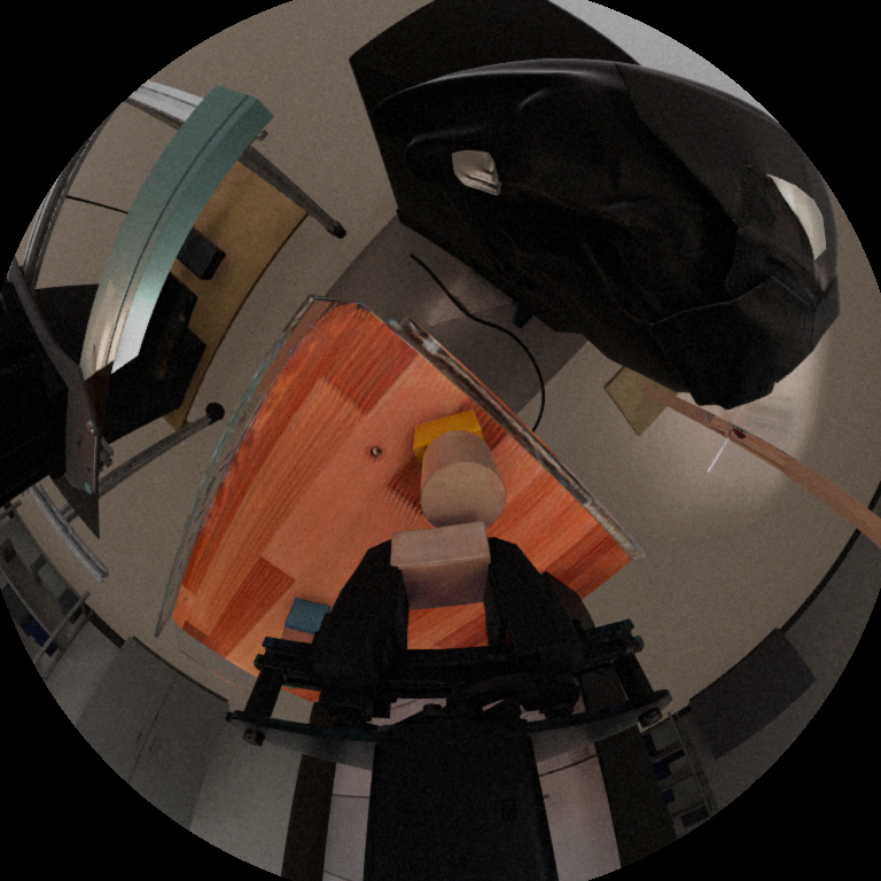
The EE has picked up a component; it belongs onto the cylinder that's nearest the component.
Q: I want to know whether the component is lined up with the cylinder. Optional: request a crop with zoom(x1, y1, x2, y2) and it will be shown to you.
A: zoom(290, 390, 560, 660)
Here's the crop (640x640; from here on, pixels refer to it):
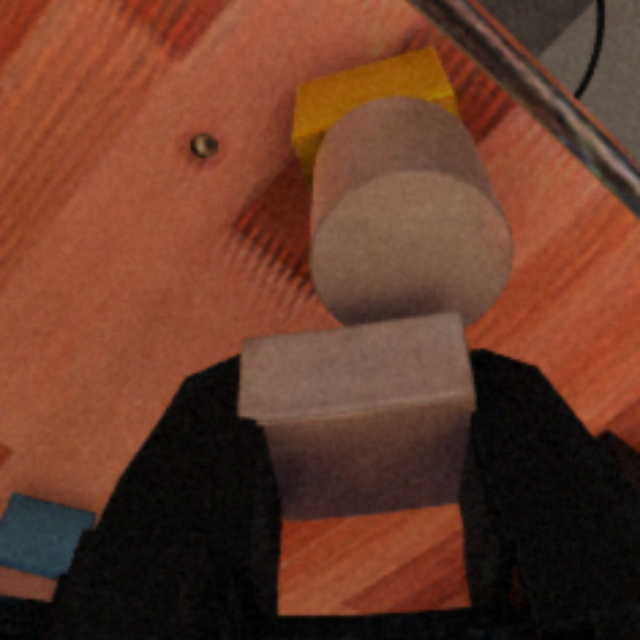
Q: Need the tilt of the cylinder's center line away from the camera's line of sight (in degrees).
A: 33°
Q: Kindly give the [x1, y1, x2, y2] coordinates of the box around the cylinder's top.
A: [310, 171, 515, 345]
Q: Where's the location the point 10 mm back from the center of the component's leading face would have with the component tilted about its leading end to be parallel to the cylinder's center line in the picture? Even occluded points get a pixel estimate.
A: x=366, y=432
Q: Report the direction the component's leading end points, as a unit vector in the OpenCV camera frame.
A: [-0.05, -0.55, 0.83]
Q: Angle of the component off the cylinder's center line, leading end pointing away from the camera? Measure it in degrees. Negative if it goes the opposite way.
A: -12
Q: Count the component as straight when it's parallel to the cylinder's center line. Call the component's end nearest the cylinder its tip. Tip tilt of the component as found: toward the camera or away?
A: As found, the tip is tilted 12° toward the camera.
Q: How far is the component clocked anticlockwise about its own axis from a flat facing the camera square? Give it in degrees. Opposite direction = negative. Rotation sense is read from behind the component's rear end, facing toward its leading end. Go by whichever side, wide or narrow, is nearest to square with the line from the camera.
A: 6
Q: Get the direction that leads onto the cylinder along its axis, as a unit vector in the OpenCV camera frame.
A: [-0.03, -0.36, 0.93]
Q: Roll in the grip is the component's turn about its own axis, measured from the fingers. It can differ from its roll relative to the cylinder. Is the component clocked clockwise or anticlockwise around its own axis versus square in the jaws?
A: Anticlockwise
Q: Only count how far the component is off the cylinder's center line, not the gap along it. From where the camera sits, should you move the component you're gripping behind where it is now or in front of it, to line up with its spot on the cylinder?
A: In front
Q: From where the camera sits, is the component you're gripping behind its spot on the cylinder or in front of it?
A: Behind
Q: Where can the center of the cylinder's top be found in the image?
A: x=412, y=264
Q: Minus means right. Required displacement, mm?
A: -8.7 mm
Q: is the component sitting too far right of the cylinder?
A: no
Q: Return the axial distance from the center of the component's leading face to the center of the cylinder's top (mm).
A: 4.3 mm
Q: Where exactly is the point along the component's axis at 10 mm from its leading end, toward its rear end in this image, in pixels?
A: x=367, y=441
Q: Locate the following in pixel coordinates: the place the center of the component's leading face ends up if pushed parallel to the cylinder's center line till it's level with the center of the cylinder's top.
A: x=363, y=366
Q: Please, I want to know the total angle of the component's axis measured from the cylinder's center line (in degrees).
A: 12°
